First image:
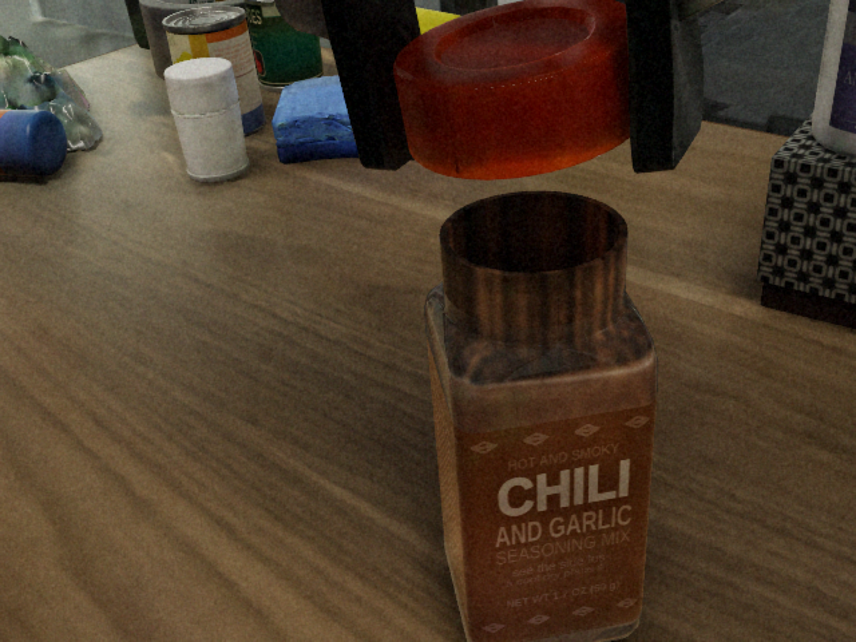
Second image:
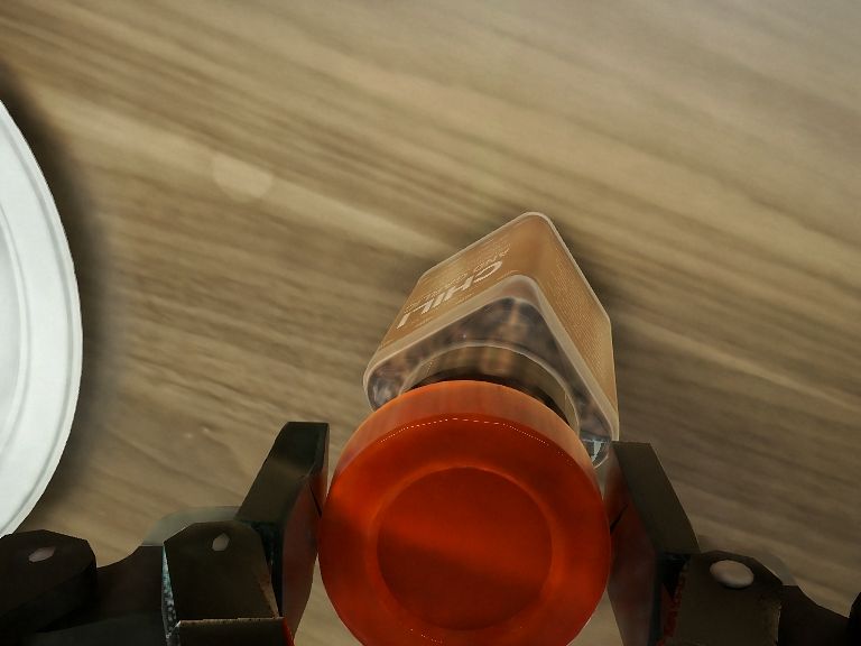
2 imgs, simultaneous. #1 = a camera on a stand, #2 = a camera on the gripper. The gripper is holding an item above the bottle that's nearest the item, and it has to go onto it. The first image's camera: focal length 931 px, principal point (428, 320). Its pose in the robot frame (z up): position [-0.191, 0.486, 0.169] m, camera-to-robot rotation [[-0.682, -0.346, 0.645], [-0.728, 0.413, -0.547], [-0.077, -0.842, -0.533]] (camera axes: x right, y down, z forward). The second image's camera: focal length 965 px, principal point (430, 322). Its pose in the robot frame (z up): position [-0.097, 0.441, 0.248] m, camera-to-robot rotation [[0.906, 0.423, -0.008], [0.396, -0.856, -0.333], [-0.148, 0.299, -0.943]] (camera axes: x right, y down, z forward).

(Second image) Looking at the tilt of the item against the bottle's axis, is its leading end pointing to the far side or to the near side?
Far side
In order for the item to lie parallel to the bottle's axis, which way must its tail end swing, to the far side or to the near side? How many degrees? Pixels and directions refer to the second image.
Far side, 6°
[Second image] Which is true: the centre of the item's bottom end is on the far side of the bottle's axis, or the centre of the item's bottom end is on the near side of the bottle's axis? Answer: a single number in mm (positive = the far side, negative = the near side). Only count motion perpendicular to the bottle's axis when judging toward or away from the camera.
-1.8
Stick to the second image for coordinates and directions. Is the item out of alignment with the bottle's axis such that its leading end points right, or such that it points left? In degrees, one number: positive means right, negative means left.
-5
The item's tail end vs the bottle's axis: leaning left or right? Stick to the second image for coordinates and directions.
Right
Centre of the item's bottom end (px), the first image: (526, 123)
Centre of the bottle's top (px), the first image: (532, 229)
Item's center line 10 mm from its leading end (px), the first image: (518, 71)
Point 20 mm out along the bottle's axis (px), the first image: (530, 133)
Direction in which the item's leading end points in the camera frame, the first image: [0.21, 0.81, 0.55]
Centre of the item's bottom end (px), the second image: (464, 510)
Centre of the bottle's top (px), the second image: (477, 459)
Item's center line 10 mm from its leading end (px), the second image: (463, 537)
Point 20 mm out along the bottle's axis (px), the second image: (465, 511)
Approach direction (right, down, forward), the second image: [0.15, -0.30, 0.94]
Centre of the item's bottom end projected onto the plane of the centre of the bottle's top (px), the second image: (478, 451)
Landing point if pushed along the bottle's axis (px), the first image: (529, 233)
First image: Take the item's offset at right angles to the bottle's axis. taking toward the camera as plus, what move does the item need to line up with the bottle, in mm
-1.6 mm
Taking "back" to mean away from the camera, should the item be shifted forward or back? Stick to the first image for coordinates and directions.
back
